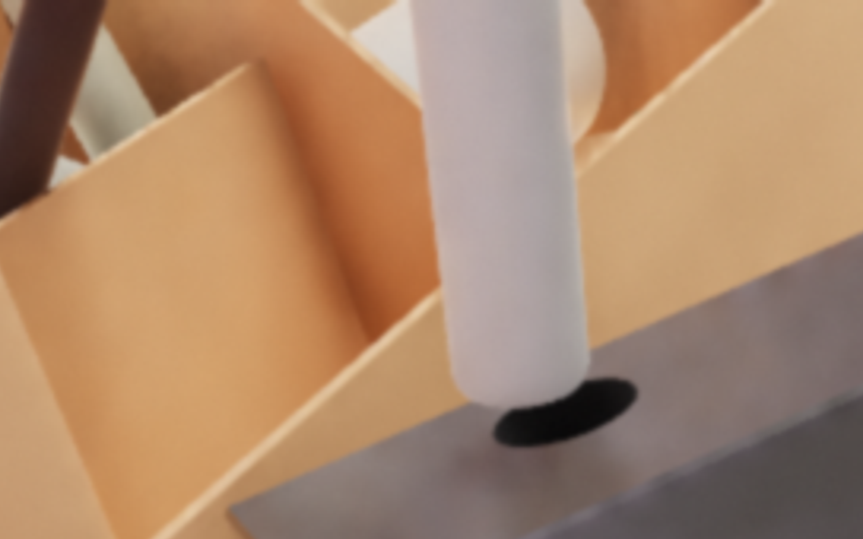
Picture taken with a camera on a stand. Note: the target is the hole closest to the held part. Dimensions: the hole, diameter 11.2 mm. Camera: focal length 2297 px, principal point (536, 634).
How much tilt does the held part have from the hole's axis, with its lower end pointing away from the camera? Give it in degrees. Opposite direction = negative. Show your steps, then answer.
If it were straight, the held part would be seen about 71° from end-on
It's seen about 63° from end-on
Its rear end leans 71 - 63 = 8° nearer to the camera, so its lower end points further from the camera
So: 8
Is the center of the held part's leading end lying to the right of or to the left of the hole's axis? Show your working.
Lower end at (521, 382), hole at (564, 412)
Gap along the axis ≈ 4.2 mm
Pushed straight in, it lands at (538, 433)
Its miss has a component of 31.6 px to the left
Scale that way ≈ 13.56 px/mm
Offset = 31.6 / 13.56 = 2.3 mm
So: left
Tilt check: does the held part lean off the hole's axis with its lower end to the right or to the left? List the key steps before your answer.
Lower end at (521, 382)
20 mm back along its center line: (496, 119)
If it were straight, that would be at (435, 120)
The difference has a component of 58.3 px to the right
At about 14.67 px/mm, that's 58.3 / 14.67 = 4.0 mm
Its rear end leans asin(4.0 / 20) = 12° that way, so its lower end points to the left
So: left
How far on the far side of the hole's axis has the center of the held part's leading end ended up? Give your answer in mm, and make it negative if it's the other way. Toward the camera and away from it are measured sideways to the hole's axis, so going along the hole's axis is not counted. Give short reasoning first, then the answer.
Lower end at (521, 382), hole at (564, 412)
Gap along the axis ≈ 4.2 mm
Pushed straight in, it lands at (538, 433)
Its miss has a component of 12.0 px nearer to the camera
Scale that way ≈ 4.78 px/mm
Offset = 12.0 / 4.78 = 2.5 mm
So: -2.5
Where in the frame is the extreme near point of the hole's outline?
(573, 438)
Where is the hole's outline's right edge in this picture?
(637, 388)
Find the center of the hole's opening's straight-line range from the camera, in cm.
17.1 cm
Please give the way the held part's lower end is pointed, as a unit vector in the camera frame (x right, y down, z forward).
[0.08, 0.83, 0.56]
